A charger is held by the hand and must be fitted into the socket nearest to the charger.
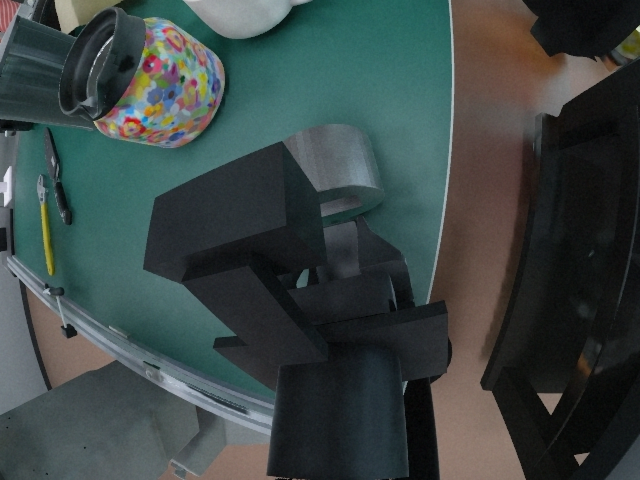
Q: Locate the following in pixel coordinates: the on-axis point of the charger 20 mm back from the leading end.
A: (341, 253)
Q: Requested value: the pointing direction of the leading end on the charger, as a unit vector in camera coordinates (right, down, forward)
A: [-0.22, -0.98, 0.03]
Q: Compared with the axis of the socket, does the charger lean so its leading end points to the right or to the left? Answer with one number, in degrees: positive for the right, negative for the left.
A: -1
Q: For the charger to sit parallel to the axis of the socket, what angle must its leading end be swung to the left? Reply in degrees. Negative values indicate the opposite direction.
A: -1
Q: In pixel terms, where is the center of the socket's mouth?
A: (334, 207)
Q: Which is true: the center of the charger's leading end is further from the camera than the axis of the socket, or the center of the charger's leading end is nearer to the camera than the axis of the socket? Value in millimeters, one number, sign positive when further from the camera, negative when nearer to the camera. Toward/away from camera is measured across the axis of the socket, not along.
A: 14
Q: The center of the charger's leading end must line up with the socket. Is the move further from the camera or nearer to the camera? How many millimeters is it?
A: 14 mm nearer
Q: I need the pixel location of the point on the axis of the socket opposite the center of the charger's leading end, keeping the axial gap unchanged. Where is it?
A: (336, 218)
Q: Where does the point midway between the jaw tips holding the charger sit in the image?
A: (338, 230)
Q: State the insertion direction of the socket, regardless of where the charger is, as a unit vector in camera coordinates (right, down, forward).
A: [-0.18, -0.96, 0.20]
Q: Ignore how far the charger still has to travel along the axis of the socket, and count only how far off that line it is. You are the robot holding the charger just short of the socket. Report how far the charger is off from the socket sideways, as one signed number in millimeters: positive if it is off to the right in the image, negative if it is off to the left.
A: -2 mm
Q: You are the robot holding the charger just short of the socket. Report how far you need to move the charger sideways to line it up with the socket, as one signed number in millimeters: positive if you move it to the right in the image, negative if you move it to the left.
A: +2 mm
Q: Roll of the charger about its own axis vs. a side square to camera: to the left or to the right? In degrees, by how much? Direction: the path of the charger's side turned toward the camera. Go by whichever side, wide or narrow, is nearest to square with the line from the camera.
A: 12° left
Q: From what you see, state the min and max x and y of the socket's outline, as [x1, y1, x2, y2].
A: [301, 194, 363, 218]
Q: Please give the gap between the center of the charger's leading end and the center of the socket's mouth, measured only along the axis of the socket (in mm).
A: 8
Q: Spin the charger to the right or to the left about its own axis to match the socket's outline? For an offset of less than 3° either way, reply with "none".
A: none
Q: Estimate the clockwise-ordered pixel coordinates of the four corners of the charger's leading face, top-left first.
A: (306, 230), (355, 218), (361, 219), (317, 230)
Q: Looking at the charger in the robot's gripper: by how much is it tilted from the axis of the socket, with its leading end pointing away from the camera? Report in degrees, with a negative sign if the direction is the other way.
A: -10
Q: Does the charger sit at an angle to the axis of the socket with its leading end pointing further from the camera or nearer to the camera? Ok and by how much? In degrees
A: 10° nearer
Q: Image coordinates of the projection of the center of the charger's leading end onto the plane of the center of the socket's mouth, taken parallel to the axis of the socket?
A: (332, 214)
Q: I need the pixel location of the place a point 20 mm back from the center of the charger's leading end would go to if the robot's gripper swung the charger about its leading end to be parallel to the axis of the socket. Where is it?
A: (340, 253)
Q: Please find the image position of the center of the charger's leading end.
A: (334, 224)
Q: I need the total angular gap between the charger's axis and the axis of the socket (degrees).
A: 10
